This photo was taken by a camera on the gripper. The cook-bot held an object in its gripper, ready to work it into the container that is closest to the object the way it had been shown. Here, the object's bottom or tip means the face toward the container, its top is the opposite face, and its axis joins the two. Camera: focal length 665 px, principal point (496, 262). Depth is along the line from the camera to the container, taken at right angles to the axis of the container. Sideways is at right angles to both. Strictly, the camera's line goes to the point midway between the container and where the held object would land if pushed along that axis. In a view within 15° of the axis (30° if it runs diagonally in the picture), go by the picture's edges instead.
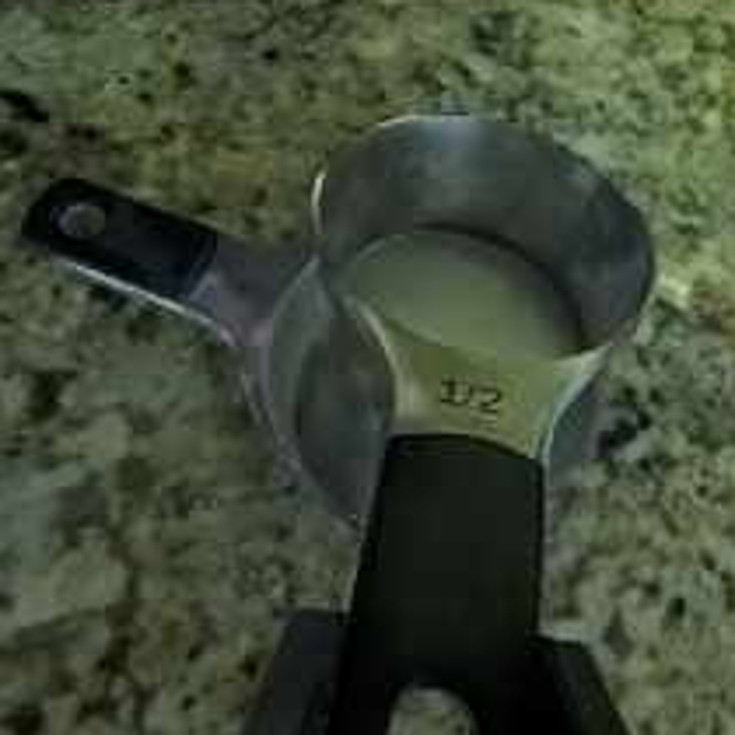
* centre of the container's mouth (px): (441, 360)
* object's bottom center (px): (458, 322)
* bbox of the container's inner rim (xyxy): [267, 214, 600, 539]
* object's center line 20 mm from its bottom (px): (477, 266)
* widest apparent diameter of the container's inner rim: 336 px
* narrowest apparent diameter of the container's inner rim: 325 px
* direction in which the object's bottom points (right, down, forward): [-0.25, 0.67, 0.70]
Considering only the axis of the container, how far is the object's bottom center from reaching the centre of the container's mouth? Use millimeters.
Hard to tell at this size: probably 6 to 24 mm. A closer look would settle it.
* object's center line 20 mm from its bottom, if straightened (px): (472, 290)
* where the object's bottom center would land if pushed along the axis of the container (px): (451, 338)
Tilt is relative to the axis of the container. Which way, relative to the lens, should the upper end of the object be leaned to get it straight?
Toward the lens
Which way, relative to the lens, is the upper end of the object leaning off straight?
Away from the lens
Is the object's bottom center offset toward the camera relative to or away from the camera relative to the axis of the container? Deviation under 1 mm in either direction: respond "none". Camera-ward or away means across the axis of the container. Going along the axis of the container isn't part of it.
away
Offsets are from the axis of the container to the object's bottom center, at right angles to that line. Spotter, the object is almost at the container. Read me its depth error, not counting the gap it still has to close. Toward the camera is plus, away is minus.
-6.4 mm
